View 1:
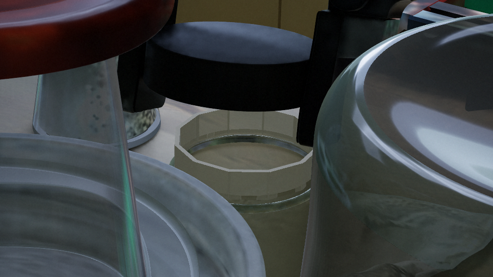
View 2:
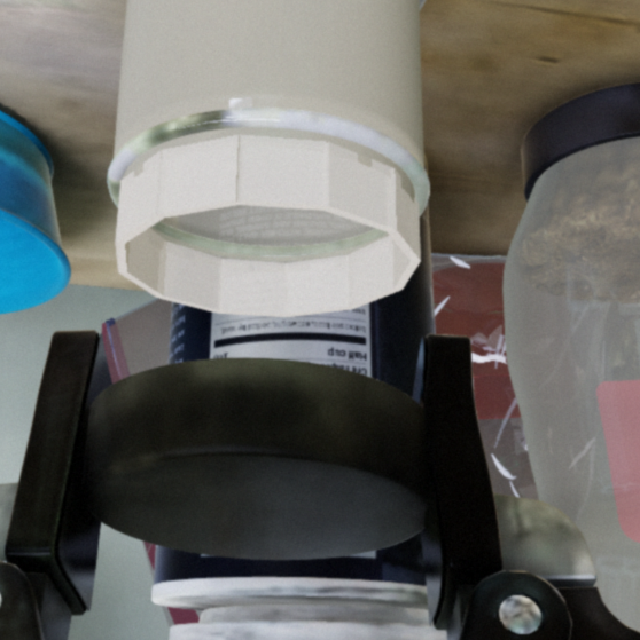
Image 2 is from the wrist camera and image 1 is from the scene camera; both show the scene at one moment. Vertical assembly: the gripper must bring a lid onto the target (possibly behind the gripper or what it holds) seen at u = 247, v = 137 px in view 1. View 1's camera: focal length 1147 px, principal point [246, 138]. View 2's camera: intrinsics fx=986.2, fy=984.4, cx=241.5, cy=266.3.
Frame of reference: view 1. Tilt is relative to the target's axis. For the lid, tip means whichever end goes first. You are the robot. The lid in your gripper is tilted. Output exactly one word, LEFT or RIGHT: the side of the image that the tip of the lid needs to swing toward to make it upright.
RIGHT
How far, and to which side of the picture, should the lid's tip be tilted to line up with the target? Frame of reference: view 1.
4° to the right
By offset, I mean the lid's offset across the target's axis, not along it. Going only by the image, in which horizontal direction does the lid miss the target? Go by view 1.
Leftward
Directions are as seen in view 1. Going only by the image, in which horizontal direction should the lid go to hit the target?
Rightward
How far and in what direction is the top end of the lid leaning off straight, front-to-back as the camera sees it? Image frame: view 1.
8° away from the camera
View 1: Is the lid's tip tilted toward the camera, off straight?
Yes.
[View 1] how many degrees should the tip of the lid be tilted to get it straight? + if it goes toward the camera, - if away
-8°
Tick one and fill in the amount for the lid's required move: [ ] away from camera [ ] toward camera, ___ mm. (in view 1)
Away from camera, 10 mm
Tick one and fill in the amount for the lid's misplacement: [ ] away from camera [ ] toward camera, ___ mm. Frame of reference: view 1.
Toward camera, 10 mm
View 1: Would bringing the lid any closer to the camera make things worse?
Yes
